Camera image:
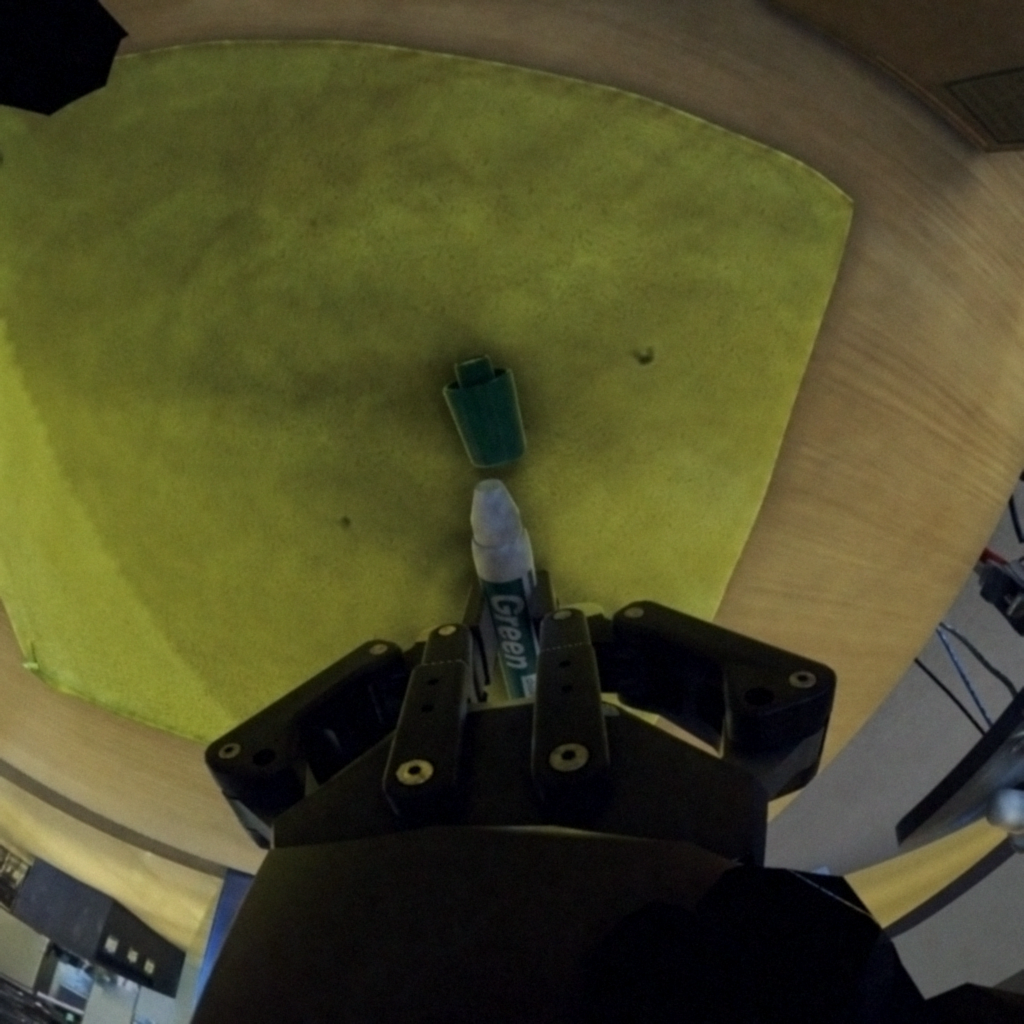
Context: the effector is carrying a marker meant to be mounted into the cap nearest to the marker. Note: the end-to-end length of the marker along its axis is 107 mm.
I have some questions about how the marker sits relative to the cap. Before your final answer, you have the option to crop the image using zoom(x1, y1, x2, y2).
zoom(370, 400, 570, 600)
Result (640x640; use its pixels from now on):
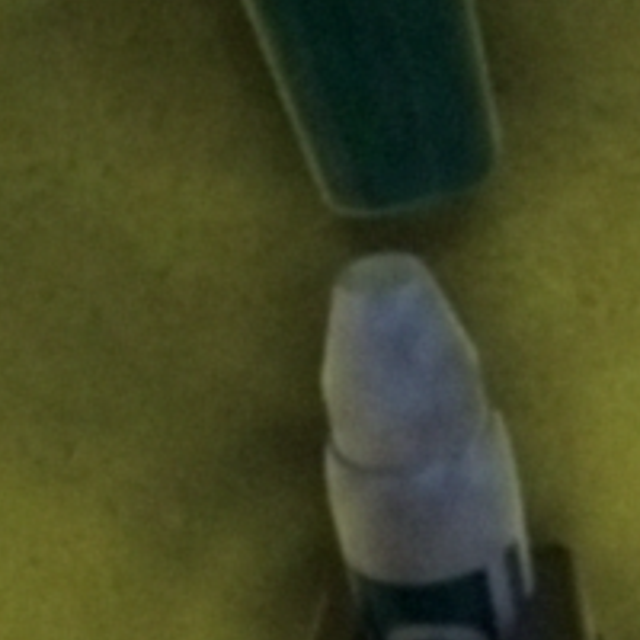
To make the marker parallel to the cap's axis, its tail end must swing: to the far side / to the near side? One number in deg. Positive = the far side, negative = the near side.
-2
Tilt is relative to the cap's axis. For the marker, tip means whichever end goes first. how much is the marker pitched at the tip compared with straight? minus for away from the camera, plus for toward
+2°
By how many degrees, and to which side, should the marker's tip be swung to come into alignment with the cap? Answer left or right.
5 degrees, left
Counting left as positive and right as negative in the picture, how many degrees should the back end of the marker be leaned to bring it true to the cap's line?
-5°
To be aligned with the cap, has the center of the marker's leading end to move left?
no
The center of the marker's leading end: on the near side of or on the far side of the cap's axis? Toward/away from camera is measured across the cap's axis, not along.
near side
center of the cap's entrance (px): (413, 176)
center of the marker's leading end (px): (379, 272)
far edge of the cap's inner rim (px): (404, 150)
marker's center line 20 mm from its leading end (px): (418, 460)
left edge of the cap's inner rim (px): (333, 200)
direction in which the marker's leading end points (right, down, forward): [-0.16, -0.86, -0.48]
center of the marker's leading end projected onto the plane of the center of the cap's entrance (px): (356, 200)
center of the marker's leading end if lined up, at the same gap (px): (434, 249)
